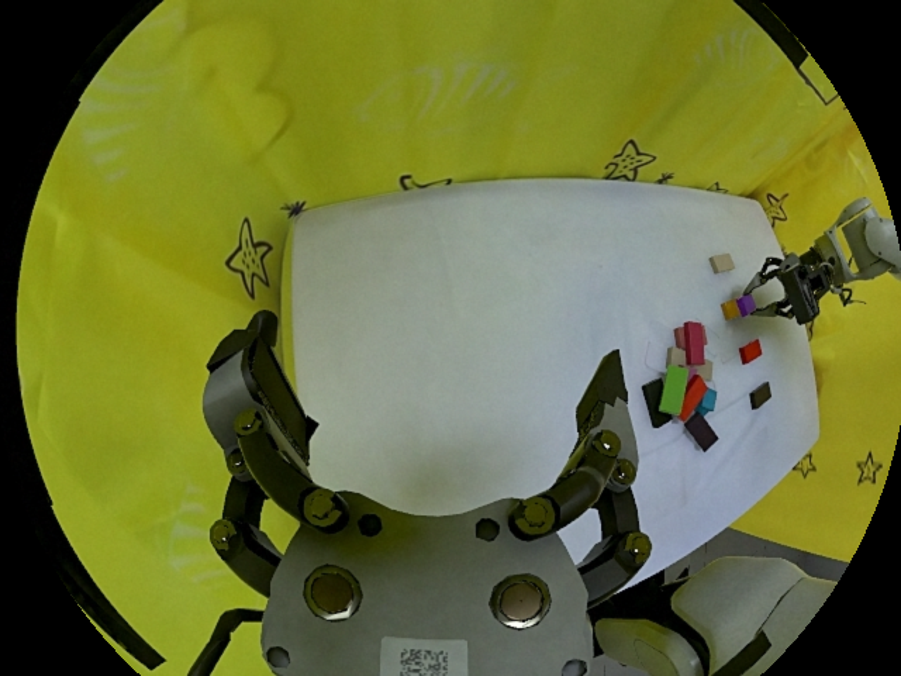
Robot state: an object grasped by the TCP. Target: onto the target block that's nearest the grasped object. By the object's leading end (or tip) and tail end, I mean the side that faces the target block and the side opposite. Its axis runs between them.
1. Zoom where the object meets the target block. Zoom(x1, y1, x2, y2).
zoom(650, 240, 800, 390)
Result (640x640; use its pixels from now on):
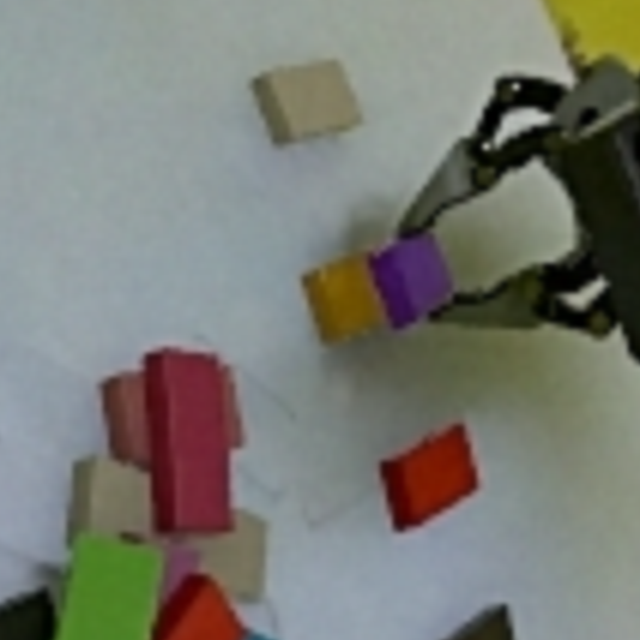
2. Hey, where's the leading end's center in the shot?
(399, 281)
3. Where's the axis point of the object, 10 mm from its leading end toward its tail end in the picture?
(419, 271)
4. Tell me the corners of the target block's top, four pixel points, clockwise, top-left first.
(319, 266), (422, 228), (444, 294), (343, 340)
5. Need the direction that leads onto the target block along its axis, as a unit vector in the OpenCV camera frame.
[-0.03, 0.20, 0.98]
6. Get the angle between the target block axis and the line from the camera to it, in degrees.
56
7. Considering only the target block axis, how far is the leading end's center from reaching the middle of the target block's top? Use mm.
Hard to tell at this size: about 0 to 27 mm. A closer look would help.
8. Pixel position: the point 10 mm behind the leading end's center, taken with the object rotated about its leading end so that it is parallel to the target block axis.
(417, 273)
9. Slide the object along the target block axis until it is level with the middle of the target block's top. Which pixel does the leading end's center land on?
(365, 294)
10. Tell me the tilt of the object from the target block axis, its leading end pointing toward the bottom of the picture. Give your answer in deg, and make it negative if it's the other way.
2
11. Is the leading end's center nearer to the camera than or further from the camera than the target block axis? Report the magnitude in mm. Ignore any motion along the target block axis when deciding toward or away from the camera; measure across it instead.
Can't tell exactly from this view: probably between 34 mm nearer and 13 mm nearer. A closer look or another angle would help.
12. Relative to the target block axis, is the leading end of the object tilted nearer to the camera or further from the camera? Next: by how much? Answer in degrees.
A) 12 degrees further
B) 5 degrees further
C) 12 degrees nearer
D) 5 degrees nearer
C
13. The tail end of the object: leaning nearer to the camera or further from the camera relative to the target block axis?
Further
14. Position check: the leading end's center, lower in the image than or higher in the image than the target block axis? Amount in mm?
Unclear from this view: somewhere between 4 mm higher and 7 mm lower. A closer look or another angle would help.
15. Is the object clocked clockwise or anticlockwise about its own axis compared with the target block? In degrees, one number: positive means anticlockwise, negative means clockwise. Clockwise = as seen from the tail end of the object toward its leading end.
4
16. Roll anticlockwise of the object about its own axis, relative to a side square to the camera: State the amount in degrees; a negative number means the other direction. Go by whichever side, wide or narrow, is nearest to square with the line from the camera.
4
